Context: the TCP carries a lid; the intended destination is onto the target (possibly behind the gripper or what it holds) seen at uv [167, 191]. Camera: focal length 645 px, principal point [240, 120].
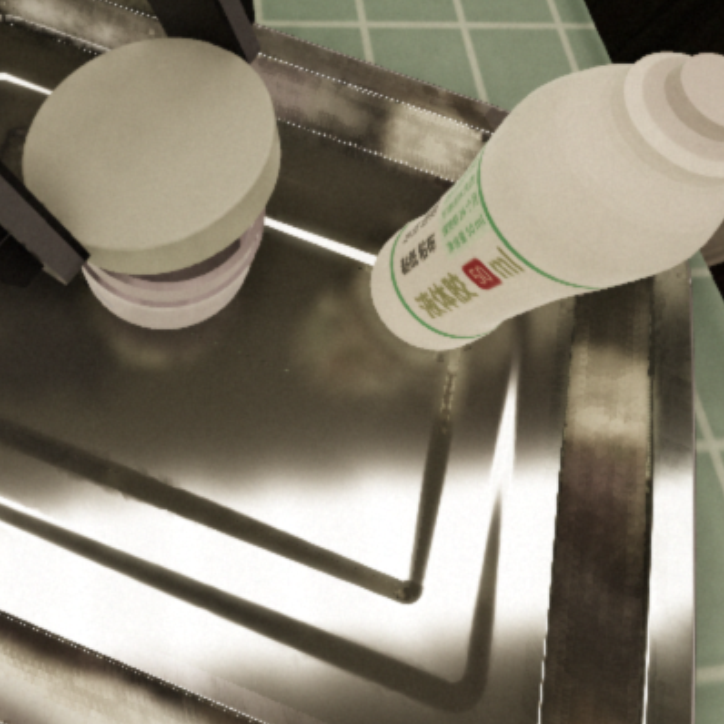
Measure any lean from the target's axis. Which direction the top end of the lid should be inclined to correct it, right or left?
It should be inclined to the right.
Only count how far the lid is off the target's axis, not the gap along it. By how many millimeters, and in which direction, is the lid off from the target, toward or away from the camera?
4 mm away from the camera
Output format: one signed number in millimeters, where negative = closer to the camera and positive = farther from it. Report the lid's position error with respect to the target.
4
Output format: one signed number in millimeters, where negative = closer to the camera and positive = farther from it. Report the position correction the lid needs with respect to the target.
-4
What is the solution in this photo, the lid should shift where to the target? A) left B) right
B
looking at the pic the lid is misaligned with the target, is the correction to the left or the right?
to the right
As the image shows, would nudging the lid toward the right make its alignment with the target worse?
No
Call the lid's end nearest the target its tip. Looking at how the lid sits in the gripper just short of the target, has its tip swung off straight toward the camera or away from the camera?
Its tip has swung 10° toward the camera.
